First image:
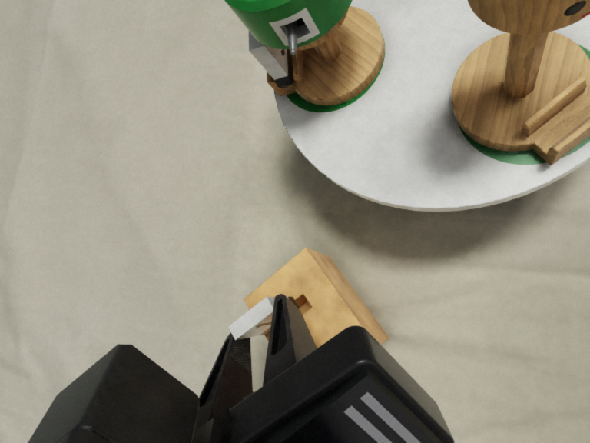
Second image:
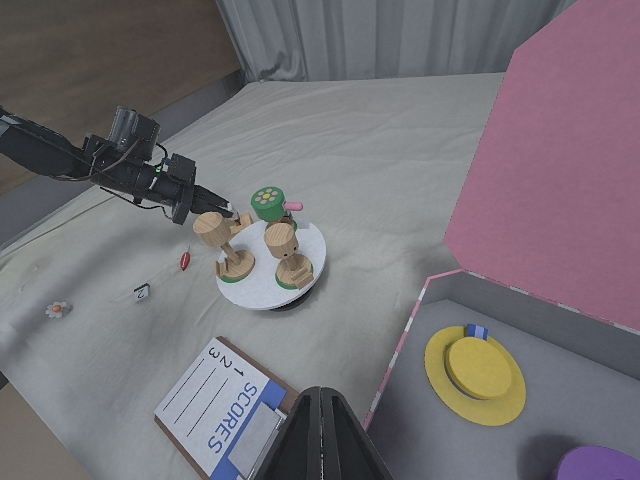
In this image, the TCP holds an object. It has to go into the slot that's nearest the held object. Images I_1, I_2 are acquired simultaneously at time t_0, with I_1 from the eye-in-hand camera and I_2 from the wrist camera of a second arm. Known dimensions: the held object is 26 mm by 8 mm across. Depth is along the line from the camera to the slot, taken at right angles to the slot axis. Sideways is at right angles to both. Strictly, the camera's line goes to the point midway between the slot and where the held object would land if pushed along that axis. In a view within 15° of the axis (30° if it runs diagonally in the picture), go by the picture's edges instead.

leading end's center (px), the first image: (279, 315)
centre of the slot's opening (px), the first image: (289, 314)
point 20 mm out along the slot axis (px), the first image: (274, 314)
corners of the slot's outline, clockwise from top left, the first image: (268, 322), (303, 293), (312, 307), (276, 335)
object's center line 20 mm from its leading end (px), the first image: (264, 317)
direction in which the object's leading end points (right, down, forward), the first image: [0.37, 0.16, 0.91]
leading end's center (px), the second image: (237, 218)
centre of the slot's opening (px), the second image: (238, 221)
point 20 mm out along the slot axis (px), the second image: (234, 214)
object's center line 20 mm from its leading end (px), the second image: (233, 211)
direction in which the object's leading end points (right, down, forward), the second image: [0.21, 0.63, 0.75]
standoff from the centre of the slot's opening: 5.9 mm
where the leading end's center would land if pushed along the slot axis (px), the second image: (238, 220)
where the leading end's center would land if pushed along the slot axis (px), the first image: (284, 315)
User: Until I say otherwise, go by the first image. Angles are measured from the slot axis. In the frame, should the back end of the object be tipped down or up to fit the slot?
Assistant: up
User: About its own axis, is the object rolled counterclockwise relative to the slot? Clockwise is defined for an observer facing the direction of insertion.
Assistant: no
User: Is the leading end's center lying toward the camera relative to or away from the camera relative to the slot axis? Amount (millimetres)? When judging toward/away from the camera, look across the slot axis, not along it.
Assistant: away, 3.6 mm
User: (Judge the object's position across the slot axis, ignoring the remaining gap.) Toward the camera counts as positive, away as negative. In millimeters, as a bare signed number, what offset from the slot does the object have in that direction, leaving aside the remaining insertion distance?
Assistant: -3.6
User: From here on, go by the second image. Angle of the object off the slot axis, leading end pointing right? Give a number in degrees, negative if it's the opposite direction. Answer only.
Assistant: 2.5
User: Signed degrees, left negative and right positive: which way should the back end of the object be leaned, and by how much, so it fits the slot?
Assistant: +2.5°
